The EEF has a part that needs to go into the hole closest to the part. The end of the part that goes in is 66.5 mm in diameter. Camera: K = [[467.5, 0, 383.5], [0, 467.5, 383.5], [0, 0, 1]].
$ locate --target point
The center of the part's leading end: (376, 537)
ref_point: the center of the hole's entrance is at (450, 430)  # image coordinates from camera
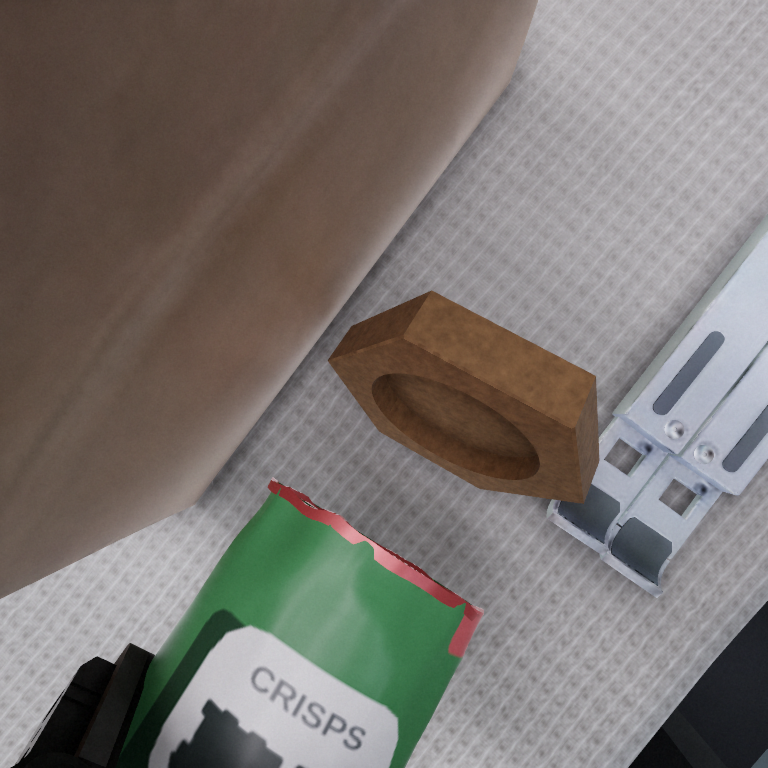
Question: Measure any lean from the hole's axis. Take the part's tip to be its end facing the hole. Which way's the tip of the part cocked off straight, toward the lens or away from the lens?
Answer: Toward
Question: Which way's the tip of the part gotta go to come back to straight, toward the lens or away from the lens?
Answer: Away
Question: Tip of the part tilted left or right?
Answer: Right
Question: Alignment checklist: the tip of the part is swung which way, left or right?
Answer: right
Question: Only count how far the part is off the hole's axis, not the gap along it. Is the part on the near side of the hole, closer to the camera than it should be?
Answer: Yes
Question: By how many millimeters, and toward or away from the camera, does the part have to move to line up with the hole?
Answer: 32.0 mm away from the camera.
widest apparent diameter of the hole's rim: 186 px
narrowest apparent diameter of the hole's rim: 68 px
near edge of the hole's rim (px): (470, 395)
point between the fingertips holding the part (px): (243, 740)
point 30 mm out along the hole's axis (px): (413, 500)
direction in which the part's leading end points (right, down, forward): [0.52, -0.81, 0.27]
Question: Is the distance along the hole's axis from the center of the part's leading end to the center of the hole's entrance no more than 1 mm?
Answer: no
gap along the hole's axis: 51.0 mm
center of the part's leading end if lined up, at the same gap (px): (384, 554)
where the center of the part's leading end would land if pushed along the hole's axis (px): (456, 392)
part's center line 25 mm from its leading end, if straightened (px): (328, 626)
